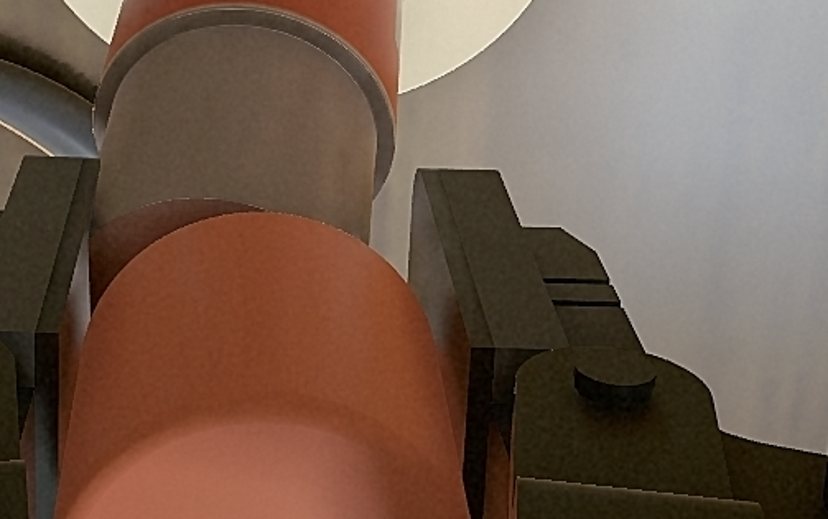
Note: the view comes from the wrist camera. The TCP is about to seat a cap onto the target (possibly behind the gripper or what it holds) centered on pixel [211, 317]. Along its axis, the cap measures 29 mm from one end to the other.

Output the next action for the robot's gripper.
Swing the cap's tail end 3.6° to the left and 17.2° away from the viewer, pivoting on its leading end. Shift the cap 4 mm to the left and 1 mm away from the viewer. Then guide it straight on.
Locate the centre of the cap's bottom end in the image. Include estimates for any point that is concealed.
[258, 377]
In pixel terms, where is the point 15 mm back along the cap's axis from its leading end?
[260, 482]
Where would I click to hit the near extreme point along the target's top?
[228, 199]
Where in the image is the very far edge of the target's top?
[196, 426]
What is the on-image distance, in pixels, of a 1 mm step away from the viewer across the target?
9.5
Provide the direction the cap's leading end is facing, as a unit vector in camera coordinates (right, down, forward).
[0.02, -0.27, 0.96]
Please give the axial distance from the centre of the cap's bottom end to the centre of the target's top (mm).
6 mm
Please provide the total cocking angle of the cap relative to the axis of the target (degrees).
17.6°
